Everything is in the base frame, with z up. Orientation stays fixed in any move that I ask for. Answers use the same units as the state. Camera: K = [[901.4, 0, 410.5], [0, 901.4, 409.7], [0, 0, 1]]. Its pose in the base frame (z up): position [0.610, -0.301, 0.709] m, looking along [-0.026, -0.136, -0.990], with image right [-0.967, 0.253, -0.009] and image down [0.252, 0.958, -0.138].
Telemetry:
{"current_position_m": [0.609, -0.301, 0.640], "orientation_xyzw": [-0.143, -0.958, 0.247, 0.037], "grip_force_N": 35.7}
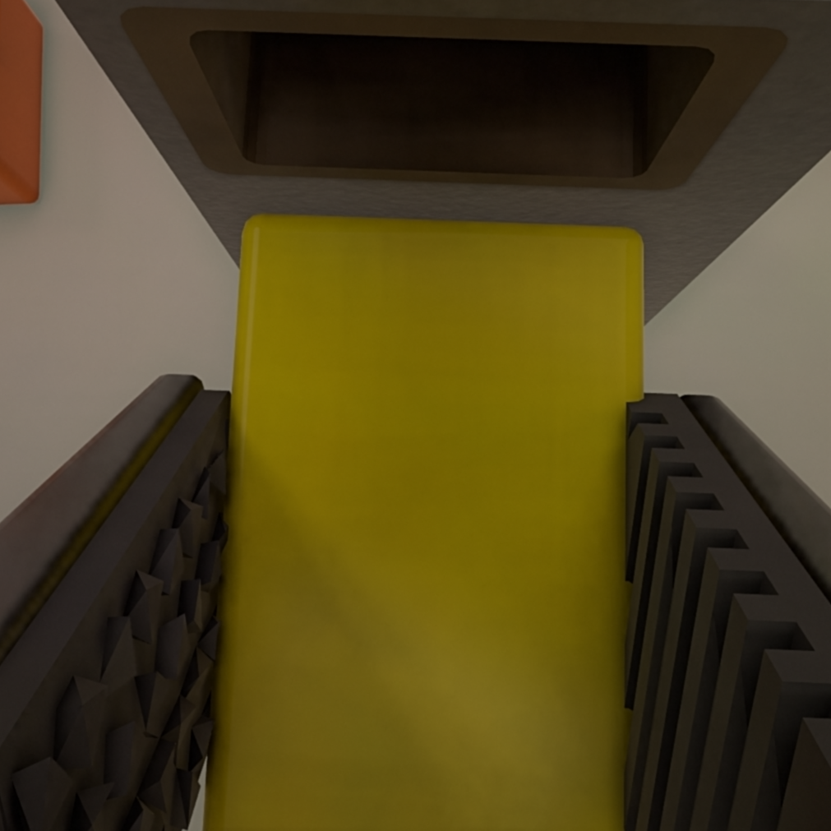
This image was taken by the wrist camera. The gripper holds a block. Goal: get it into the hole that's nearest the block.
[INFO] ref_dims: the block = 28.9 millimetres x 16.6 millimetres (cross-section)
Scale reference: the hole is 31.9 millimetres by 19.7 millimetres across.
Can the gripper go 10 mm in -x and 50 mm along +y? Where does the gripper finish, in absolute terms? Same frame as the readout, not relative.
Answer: [0.599, -0.251, 0.640]
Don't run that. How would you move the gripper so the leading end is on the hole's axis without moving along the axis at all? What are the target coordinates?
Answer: [0.609, -0.301, 0.650]
